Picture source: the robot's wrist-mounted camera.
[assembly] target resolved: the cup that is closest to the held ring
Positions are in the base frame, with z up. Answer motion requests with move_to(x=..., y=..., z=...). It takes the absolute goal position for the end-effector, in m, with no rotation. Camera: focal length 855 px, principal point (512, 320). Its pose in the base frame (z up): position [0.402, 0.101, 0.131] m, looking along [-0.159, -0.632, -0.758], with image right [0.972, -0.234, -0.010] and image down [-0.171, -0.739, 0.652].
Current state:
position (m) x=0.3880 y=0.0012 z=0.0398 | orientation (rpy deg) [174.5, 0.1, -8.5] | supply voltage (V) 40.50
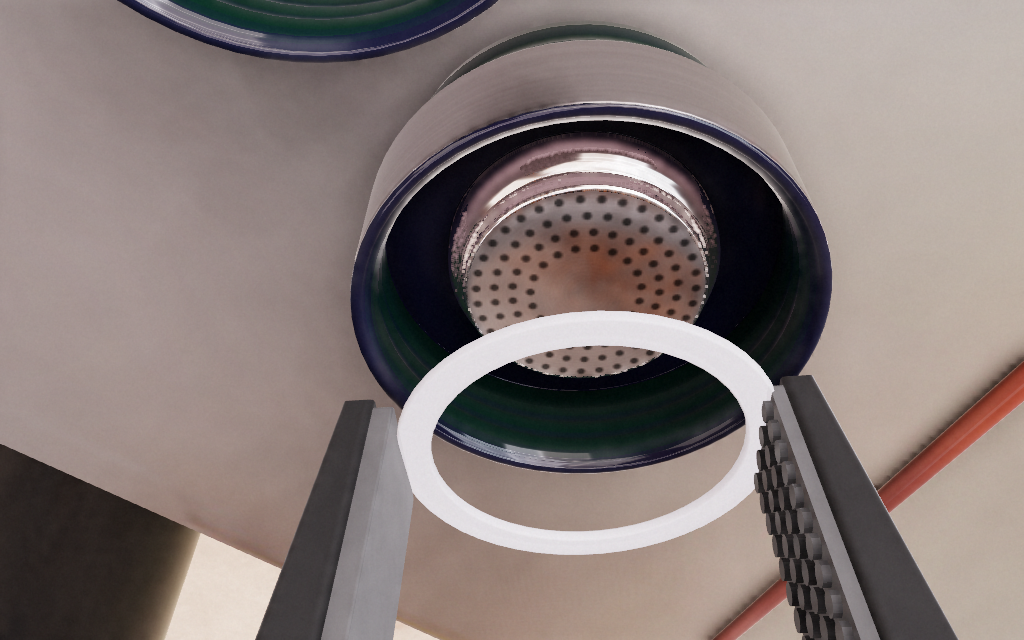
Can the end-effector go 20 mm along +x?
move_to(x=0.4080, y=0.0012, z=0.0398)
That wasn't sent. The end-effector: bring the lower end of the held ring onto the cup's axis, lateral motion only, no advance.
move_to(x=0.3921, y=0.0217, z=0.0398)
